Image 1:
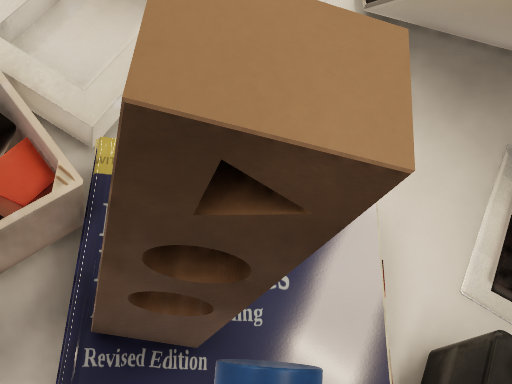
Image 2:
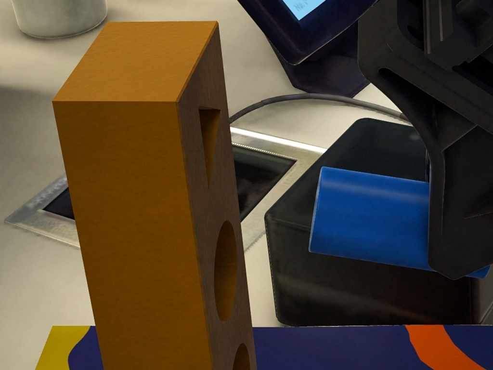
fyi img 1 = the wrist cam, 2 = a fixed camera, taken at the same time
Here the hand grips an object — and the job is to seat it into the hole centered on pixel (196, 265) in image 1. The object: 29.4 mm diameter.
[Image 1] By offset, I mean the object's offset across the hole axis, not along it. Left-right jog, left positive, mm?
24.2 mm

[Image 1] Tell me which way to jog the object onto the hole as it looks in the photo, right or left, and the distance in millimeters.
Left, 24.2 millimeters

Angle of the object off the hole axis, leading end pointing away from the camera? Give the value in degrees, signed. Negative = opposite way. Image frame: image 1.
-13

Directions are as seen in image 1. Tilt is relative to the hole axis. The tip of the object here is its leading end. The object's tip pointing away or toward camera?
toward

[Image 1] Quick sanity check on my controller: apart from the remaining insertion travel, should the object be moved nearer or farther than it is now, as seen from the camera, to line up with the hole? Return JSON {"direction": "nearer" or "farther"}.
{"direction": "farther"}

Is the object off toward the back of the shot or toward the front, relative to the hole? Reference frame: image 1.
Toward the front

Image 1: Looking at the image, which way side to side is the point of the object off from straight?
Left

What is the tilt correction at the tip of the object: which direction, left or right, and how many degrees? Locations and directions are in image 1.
Right, 2°

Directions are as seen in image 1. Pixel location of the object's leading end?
(269, 363)

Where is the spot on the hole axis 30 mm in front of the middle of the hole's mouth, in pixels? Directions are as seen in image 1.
(181, 366)

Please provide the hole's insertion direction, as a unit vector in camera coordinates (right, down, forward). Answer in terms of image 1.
[0.09, -0.89, 0.45]

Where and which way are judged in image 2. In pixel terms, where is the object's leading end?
(315, 209)

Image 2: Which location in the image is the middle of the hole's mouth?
(225, 271)

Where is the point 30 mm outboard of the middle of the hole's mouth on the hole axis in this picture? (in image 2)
(315, 274)

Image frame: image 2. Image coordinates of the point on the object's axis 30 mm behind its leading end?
(402, 222)

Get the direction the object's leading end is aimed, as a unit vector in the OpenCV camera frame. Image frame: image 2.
[-0.99, -0.15, 0.03]

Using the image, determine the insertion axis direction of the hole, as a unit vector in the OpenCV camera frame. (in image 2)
[-0.98, -0.02, 0.21]

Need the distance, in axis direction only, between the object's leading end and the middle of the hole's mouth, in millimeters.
27.6 mm

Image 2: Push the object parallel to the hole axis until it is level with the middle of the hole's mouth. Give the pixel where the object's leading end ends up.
(235, 207)

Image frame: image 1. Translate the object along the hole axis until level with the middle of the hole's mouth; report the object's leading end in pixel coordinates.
(276, 268)

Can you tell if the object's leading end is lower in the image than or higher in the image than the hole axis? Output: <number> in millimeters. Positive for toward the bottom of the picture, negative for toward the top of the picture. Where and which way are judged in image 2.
-21.8

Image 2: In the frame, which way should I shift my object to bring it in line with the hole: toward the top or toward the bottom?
bottom
